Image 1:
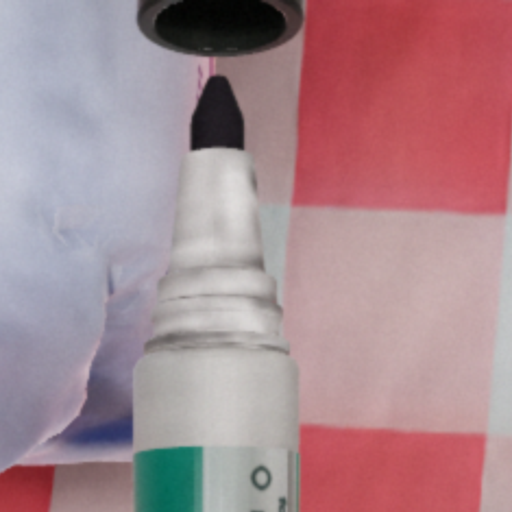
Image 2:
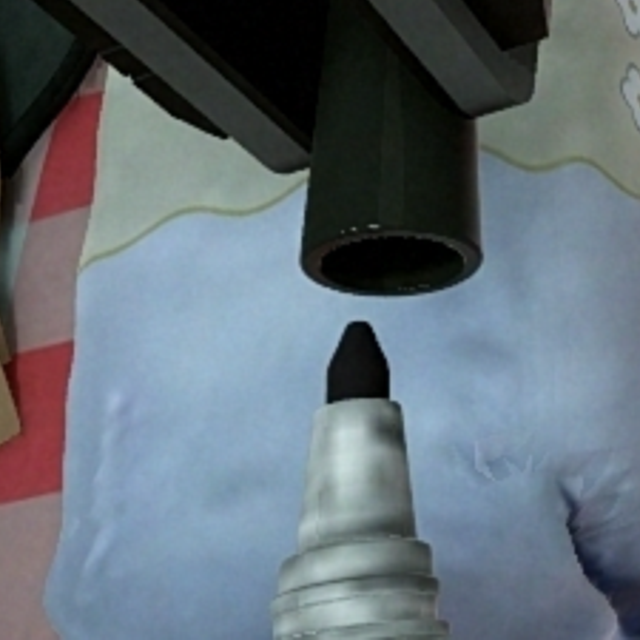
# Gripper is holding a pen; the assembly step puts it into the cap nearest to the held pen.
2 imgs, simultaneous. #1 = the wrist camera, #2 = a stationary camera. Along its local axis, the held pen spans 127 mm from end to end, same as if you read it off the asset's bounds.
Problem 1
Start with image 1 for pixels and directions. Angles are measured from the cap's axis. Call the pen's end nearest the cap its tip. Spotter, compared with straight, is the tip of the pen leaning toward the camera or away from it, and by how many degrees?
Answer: Toward the camera, 2.3°
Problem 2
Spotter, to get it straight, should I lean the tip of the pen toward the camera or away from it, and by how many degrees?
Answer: Away from the camera, 2.3°
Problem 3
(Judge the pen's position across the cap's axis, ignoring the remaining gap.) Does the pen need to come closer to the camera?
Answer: No.
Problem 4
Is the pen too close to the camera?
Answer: Yes.
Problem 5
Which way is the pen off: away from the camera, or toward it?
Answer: toward
